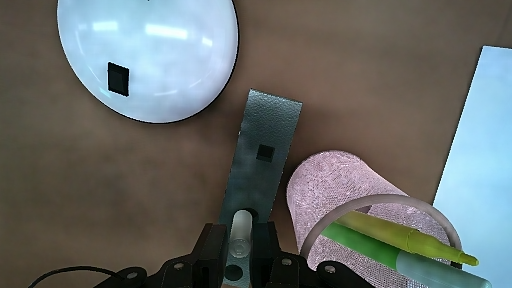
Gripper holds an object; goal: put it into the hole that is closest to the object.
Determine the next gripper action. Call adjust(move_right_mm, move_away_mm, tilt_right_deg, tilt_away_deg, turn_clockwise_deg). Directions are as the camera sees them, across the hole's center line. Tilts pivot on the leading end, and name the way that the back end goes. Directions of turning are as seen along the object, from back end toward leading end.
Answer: adjust(4.2, 0.2, -1, 1, 0)
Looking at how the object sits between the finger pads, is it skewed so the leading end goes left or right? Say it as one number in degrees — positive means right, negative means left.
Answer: 2
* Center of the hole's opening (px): (248, 217)
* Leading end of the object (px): (243, 218)
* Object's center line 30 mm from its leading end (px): (240, 240)
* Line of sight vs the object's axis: 30°
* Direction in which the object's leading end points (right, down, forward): [0.01, -0.22, 0.97]
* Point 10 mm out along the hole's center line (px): (247, 224)
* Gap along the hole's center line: 2.6 mm
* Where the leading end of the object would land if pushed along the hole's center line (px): (243, 216)
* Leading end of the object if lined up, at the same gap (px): (248, 219)
